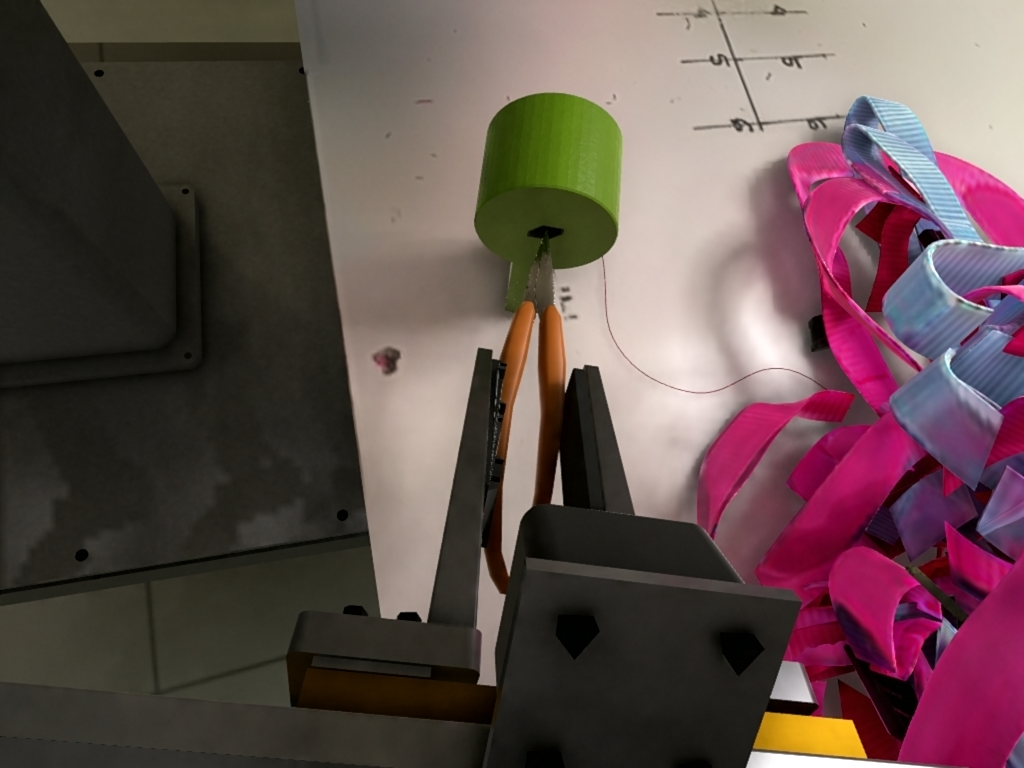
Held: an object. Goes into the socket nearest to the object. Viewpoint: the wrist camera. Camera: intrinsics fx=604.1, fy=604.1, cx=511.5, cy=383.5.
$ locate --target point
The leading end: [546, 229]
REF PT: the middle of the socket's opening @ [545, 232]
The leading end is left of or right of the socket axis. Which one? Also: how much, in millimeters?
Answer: Right, 0.2 mm

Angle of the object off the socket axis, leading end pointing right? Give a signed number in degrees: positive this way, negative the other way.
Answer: 0

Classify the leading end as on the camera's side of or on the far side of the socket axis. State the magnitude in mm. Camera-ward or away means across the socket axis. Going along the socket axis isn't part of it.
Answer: Camera's side, 3.2 mm

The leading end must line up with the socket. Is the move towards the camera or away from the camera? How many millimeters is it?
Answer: Away, 3.2 mm
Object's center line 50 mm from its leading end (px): [530, 383]
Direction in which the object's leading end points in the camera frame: [0.11, -0.94, 0.32]
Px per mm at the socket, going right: 3.2
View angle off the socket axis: 56 deg
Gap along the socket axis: 1.0 mm
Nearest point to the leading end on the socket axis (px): [545, 235]
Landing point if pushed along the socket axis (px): [546, 226]
